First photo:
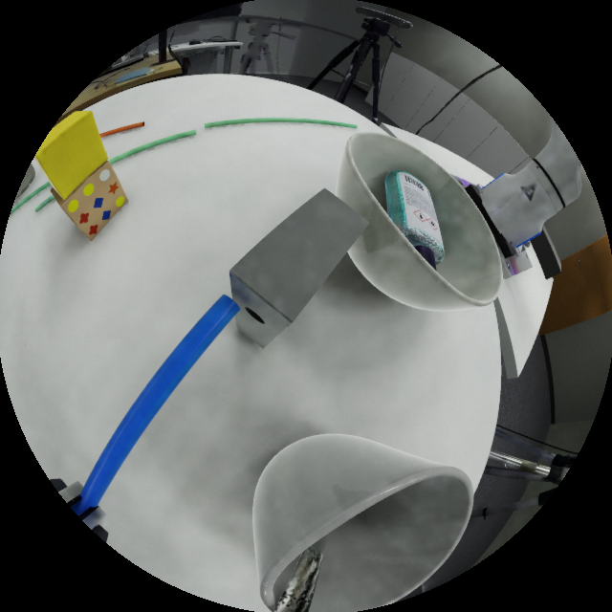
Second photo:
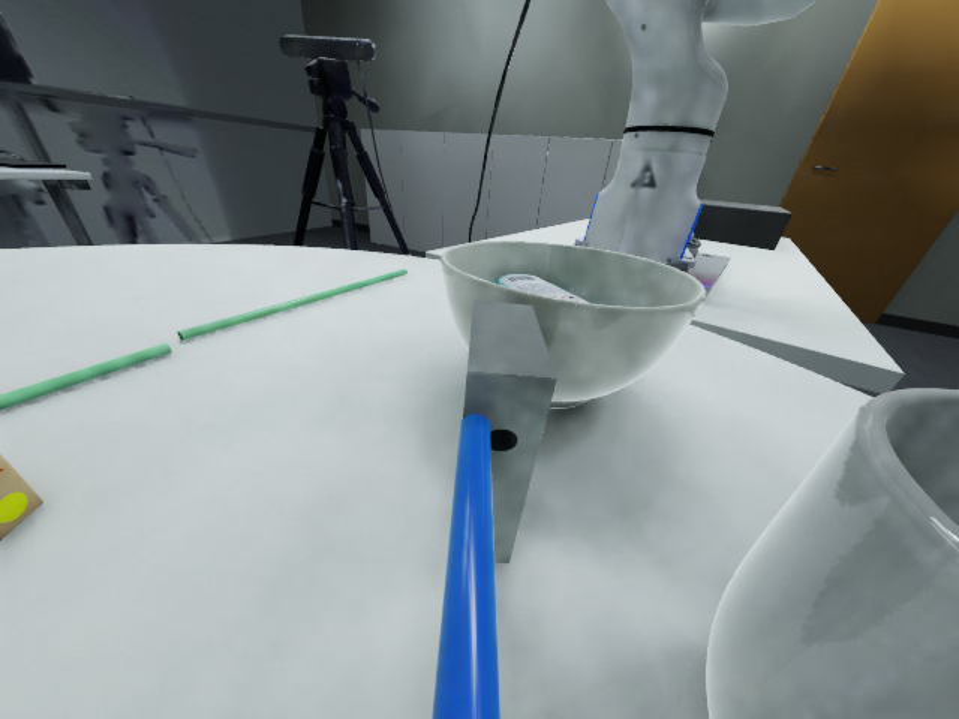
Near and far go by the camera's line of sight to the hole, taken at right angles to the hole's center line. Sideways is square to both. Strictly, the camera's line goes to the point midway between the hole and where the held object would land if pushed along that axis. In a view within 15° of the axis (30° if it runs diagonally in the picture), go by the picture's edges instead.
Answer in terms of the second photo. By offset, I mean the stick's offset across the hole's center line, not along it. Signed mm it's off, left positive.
7.3 mm
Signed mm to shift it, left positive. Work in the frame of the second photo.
-7.3 mm
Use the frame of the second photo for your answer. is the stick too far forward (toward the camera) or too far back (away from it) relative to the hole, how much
too far forward, 8.9 mm
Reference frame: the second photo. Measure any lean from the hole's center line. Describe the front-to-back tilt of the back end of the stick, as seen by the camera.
Leaning toward the camera
